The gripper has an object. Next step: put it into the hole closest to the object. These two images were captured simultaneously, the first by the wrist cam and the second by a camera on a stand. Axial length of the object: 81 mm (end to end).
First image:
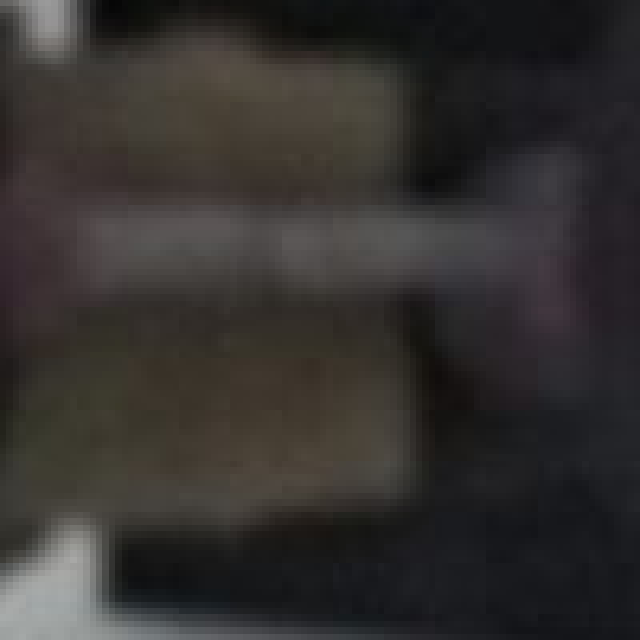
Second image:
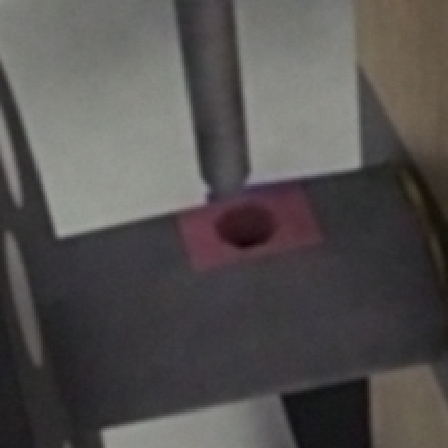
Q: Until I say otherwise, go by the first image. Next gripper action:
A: Shift the object 2.9 mm down in the image and 2.1 mm away from the camera. Then slide it straight in.
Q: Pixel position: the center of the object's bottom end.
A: (529, 248)
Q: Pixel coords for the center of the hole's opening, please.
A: (581, 277)
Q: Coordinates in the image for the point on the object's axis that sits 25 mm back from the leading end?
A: (329, 249)
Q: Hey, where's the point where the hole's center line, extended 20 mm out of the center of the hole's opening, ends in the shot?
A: (435, 281)
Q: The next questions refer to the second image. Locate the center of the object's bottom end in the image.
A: (227, 192)
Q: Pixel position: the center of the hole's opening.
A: (246, 225)
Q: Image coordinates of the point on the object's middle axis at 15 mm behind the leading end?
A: (215, 96)
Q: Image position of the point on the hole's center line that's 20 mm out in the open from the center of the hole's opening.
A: (229, 106)
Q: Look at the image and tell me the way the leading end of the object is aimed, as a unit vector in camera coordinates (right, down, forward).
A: [0.25, 0.73, 0.64]
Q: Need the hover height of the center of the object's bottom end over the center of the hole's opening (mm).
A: 9.4
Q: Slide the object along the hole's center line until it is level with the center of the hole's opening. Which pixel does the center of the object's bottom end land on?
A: (235, 244)
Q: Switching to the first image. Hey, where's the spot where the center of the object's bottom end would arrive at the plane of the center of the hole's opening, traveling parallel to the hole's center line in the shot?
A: (595, 248)
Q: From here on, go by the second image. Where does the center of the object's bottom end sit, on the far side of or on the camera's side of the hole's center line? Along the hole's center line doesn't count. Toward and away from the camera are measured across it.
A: camera's side
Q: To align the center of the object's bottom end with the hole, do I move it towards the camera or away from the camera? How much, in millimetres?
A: 3.2 mm away
